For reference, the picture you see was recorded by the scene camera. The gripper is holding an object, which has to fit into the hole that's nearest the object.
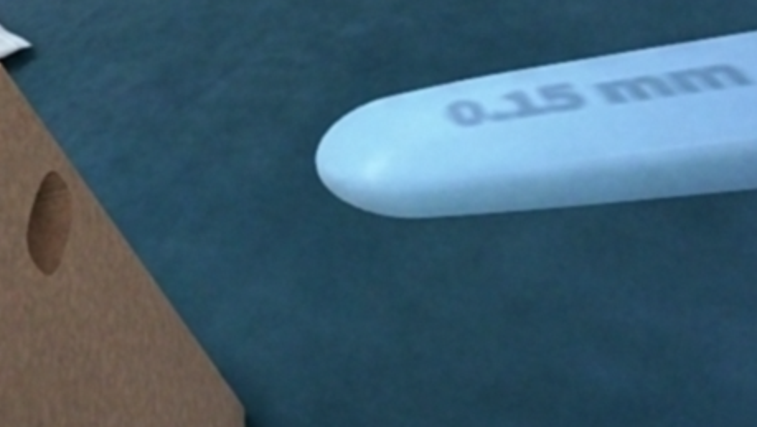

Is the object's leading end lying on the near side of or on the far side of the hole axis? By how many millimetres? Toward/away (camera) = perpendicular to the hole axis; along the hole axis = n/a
0.0 mm

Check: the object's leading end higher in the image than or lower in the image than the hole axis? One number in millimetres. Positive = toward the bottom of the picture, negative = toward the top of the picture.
+0.5

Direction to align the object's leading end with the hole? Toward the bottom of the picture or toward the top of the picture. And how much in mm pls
up, 0.5 mm

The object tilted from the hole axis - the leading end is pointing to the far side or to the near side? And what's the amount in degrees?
near side, 7.1 deg

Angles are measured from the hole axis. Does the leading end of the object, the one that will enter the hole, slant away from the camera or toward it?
toward

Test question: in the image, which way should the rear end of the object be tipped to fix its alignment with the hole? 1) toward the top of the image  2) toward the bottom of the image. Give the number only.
1

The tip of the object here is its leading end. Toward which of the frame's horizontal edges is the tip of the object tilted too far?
Toward the top edge
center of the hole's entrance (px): (51, 220)
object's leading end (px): (316, 165)
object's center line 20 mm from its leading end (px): (556, 138)
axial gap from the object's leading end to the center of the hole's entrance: 33.4 mm
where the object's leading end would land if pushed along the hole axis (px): (52, 224)
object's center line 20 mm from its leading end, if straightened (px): (557, 112)
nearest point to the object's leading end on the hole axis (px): (315, 161)
